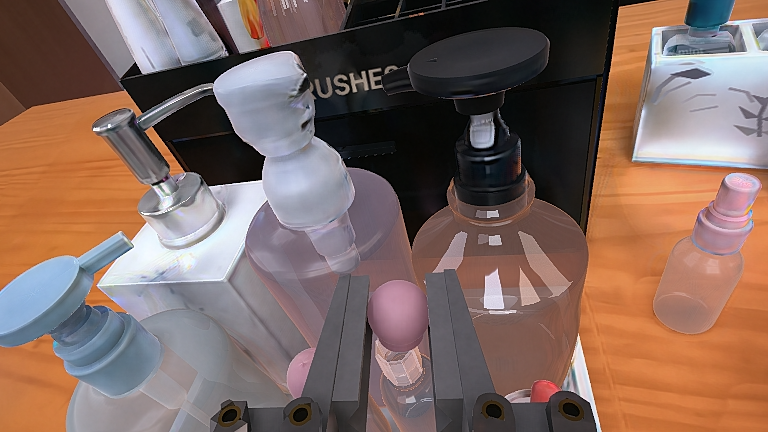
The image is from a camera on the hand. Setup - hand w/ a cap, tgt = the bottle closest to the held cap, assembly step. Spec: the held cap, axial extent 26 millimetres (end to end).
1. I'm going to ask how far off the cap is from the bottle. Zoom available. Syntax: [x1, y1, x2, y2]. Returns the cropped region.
[360, 260, 480, 380]
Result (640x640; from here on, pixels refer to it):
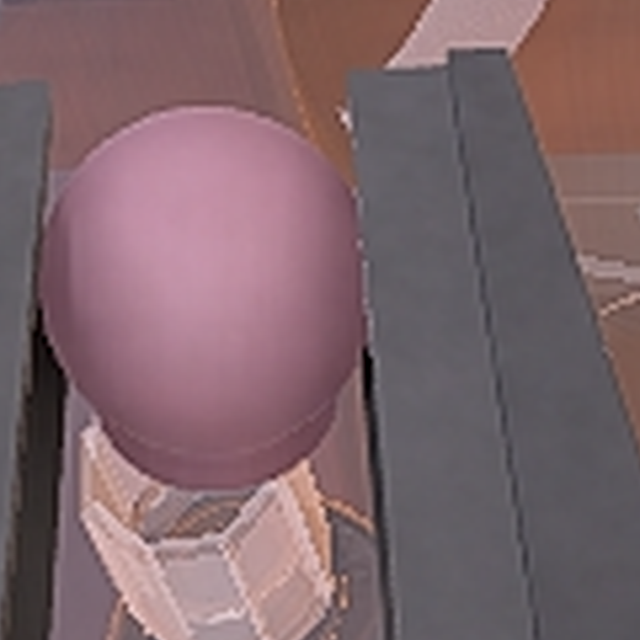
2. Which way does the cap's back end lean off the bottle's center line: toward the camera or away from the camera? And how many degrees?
Away, 3 deg
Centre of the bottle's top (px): [182, 452]
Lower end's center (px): [216, 388]
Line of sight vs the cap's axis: 38 deg
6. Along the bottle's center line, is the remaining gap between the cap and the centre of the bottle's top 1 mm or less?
No
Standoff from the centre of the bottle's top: 8.6 mm
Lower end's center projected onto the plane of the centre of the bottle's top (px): [238, 444]
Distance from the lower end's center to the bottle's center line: 4.7 mm
